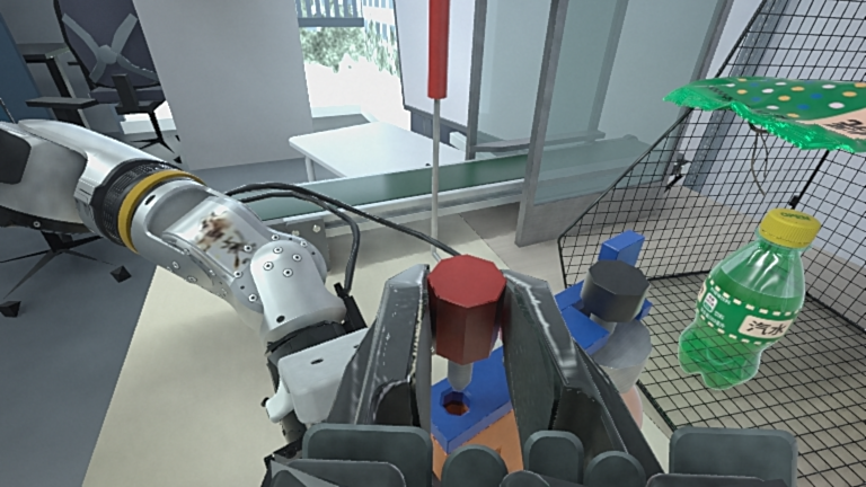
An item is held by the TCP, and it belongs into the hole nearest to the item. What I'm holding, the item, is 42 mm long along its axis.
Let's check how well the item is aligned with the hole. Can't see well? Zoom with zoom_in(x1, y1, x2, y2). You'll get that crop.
zoom_in(370, 260, 530, 420)
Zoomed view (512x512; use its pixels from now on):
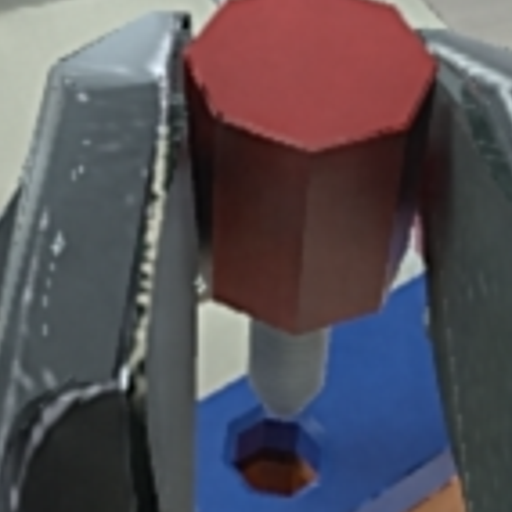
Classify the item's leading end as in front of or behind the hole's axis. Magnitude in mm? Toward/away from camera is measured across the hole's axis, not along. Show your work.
Bottom at [283, 398], hole at [277, 450]
Gap along the axis ≈ 7.7 mm
Pushed straight in, it lands at [279, 451]
Its miss has a component of 0.6 px toward the viewer
Scale that way ≈ 9.18 px/mm
Offset = 0.6 / 9.18 = 0.1 mm
=> In front, 0.1 mm
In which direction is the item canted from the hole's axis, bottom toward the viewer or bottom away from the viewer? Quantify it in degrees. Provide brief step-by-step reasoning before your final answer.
Bottom at [283, 398]
30 mm back along its center line: [301, 171]
If it were straight, that would be at [302, 152]
The difference has a component of 19.0 px toward the viewer
At about 8.68 px/mm, that's 19.0 / 8.68 = 2.2 mm
Its top leans asin(2.2 / 30) = 4° that way, so its bottom points away from the viewer
=> Away, 4°
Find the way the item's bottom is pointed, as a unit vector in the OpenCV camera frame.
[-0.01, 0.80, 0.60]
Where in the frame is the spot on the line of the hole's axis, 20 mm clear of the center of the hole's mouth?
[288, 305]
